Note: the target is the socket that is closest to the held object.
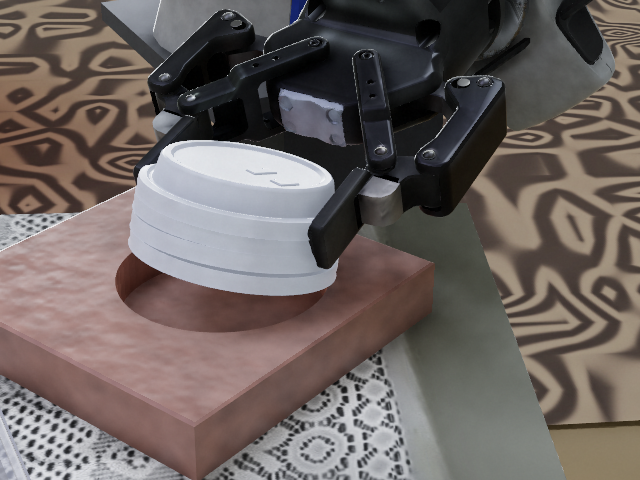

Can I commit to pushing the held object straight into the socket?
No. Tilt the held object's tail end 11° left and 12° closer to the camera, pivoting on its bottom. Shift the held object 4.1 mm left and 5.4 mm farther from the camera. Then slide it straight in.
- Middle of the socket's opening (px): (223, 275)
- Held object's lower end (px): (232, 258)
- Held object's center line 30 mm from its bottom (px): (245, 185)
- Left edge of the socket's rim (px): (114, 278)
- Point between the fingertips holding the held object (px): (212, 234)
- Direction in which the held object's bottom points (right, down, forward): [-0.18, 0.95, 0.27]
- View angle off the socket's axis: 60°
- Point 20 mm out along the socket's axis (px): (221, 230)
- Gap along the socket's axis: 10.5 mm
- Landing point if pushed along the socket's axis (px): (233, 281)
